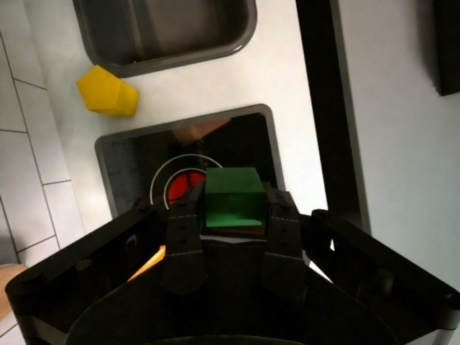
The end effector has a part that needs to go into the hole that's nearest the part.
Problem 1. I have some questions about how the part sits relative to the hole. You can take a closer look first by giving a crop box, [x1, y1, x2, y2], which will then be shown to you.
[140, 130, 300, 290]
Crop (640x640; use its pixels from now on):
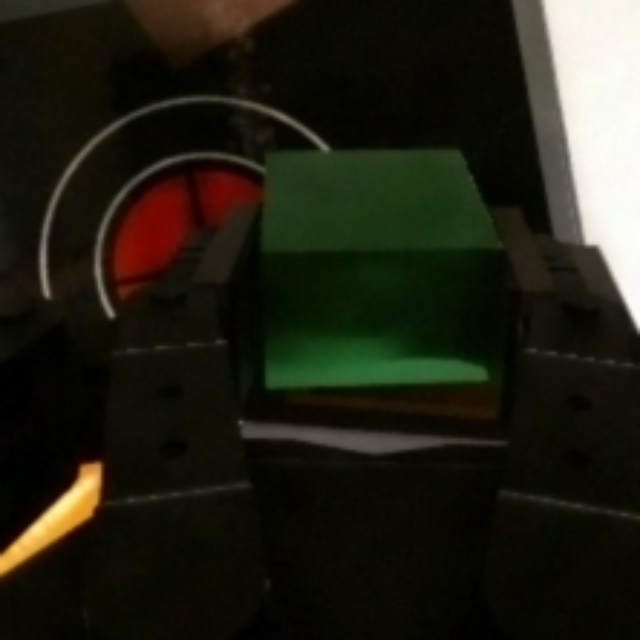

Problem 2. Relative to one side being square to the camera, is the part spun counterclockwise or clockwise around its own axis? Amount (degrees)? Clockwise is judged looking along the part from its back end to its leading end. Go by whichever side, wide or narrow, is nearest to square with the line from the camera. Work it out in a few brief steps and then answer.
Across its leading end, its midline runs from [267, 321] to [468, 316]
Square to the camera, that would run from [267, 315] to [469, 322]
So it's rolled about 6° counterclockwise
So: 6° counterclockwise

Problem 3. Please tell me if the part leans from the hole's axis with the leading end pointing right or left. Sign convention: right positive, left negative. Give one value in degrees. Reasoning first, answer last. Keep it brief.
Leading end at [368, 319]
20 mm back along its center line: [371, 224]
If it were straight, that would be at [377, 222]
The difference has a component of 5.9 px left
At about 5.68 px/mm, that's 5.9 / 5.68 = 1.0 mm
Its back end leans asin(1.0 / 20) = 3° that way, so its leading end points right
So: 3

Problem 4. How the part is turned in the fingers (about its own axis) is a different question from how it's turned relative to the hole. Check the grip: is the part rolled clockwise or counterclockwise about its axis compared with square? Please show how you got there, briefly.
Across its leading end, its midline runs from [267, 321] to [468, 316]
Square in the fingers, that would run from [267, 316] to [469, 321]
So it's rolled about 6° counterclockwise
So: Counterclockwise

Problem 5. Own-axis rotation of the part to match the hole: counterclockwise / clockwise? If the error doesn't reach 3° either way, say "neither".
Clockwise

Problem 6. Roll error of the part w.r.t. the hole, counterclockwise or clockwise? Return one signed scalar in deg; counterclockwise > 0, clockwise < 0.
6

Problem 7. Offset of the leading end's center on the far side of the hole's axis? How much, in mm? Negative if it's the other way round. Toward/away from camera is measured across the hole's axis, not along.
-4.1

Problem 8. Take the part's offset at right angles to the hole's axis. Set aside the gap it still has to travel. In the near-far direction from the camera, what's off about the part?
It's too near the camera.

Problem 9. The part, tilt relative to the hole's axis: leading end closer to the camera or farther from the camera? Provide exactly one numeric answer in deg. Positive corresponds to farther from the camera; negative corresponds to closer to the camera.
2

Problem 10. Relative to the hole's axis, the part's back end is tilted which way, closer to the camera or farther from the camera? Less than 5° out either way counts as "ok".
ok

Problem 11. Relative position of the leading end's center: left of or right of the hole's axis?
Left

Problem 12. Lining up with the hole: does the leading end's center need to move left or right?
Right

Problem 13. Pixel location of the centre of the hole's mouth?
[415, 334]

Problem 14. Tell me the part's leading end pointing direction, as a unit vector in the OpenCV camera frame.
[-0.02, 0.91, 0.42]

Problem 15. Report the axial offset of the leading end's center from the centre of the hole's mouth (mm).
4.9

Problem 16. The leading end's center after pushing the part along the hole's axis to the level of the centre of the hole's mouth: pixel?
[366, 341]
